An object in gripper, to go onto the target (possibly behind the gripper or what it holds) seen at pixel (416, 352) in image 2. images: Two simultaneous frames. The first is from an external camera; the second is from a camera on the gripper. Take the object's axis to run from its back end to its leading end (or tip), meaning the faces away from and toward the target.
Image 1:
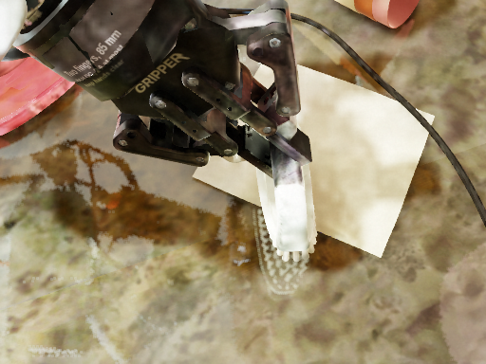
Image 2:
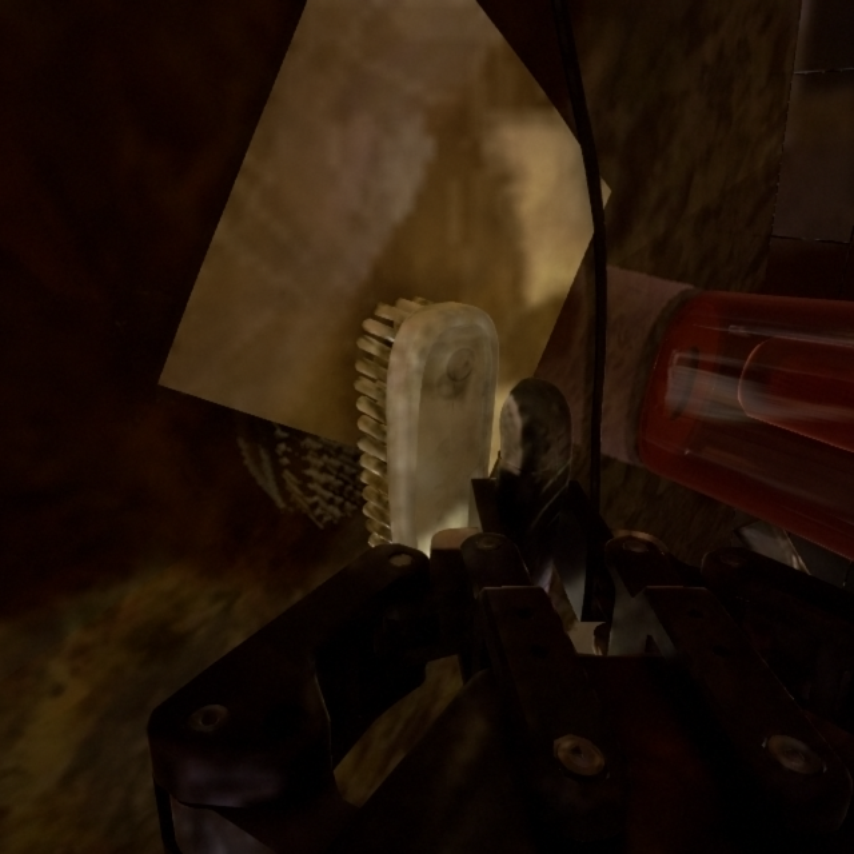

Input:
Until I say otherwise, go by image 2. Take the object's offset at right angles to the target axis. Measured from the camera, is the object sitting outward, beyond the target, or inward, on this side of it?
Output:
Inward

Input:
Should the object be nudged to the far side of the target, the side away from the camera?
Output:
Yes

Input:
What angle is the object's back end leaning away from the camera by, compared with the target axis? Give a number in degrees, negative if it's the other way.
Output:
-2

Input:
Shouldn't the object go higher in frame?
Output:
Yes

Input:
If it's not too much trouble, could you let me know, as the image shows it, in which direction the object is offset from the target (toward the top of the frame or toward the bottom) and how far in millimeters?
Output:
Toward the bottom of the frame, 32.8 mm
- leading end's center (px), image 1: (287, 197)
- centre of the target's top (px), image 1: (307, 176)
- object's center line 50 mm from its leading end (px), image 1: (290, 159)
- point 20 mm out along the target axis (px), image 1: (309, 162)
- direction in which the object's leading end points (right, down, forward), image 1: [0.03, 0.53, 0.85]
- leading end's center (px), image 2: (401, 447)
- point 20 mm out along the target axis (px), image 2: (455, 365)
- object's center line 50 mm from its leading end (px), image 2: (511, 505)
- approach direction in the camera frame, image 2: [-0.67, -0.31, 0.67]
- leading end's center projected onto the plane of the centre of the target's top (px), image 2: (374, 432)
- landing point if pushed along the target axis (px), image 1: (285, 207)
